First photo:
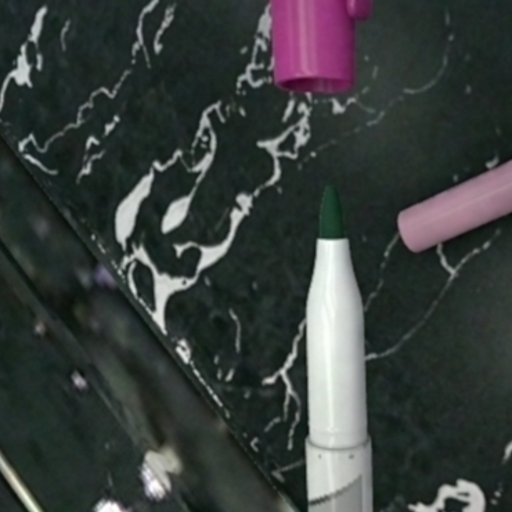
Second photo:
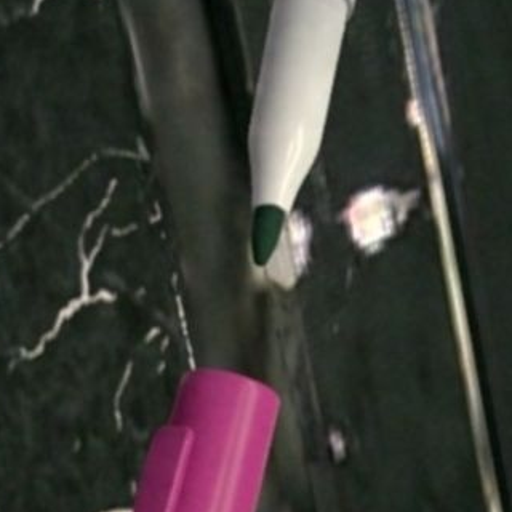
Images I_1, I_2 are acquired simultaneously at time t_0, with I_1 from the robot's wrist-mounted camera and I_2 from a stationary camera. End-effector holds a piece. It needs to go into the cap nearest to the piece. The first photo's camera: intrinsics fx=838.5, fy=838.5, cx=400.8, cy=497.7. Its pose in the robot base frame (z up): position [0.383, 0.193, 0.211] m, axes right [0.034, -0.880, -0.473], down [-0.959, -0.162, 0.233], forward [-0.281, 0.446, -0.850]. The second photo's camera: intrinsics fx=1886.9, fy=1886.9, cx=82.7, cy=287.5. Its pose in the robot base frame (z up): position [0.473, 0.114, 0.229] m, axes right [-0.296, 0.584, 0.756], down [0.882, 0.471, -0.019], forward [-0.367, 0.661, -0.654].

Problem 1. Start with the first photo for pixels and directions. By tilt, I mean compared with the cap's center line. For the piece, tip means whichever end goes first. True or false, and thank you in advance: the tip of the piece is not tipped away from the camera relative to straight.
True
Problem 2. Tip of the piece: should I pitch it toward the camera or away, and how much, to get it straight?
Away, 9°
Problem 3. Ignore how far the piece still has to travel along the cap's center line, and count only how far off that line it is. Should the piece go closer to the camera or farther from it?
Farther
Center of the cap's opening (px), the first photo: [315, 85]
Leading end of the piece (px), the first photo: [331, 185]
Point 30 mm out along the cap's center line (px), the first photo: [323, 314]
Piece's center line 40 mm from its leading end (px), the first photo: [339, 462]
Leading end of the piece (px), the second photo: [259, 265]
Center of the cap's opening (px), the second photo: [230, 389]
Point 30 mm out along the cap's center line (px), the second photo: [293, 144]
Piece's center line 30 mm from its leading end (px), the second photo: [302, 46]
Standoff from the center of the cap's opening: 12.9 mm
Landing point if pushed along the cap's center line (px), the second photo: [231, 375]
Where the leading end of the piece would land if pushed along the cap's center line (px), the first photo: [328, 79]
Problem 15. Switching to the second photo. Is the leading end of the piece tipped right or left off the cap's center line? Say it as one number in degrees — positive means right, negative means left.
3
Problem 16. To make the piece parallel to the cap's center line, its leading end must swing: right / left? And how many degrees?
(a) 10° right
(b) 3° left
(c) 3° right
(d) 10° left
b
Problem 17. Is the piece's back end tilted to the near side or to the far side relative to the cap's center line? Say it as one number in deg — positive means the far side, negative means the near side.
8
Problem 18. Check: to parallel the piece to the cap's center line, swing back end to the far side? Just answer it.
No
